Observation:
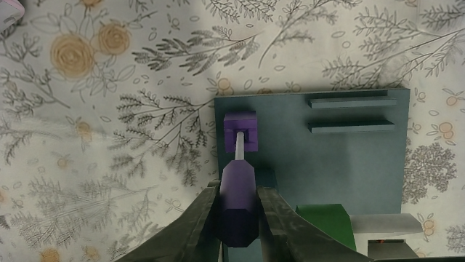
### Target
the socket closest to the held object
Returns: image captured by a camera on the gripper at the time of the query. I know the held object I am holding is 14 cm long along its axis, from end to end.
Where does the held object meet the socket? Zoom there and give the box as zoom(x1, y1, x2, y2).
zoom(200, 90, 300, 190)
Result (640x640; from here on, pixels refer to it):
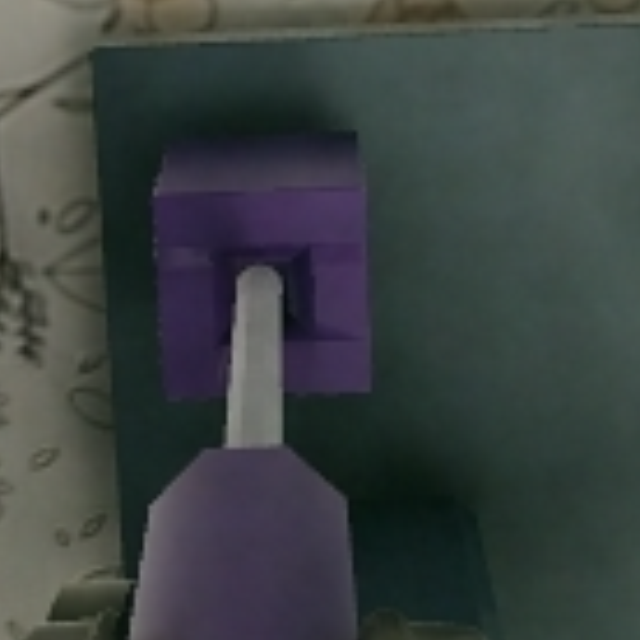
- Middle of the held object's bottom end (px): [259, 281]
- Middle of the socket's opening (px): [263, 294]
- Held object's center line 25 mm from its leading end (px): [257, 338]
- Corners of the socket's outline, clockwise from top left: [215, 251], [307, 248], [310, 337], [219, 340]
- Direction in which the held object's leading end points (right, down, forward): [0.03, -0.24, 0.97]
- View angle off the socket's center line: 15°
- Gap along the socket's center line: 0.0046 m
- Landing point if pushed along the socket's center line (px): [259, 272]
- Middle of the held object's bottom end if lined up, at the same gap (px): [262, 304]
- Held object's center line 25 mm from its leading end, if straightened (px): [255, 340]
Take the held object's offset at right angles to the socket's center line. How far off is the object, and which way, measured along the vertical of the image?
2.8 mm toward the top
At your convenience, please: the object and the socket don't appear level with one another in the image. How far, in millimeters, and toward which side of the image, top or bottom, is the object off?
Toward the top, 2.8 mm
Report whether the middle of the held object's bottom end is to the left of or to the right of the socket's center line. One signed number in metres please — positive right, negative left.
-0.0004
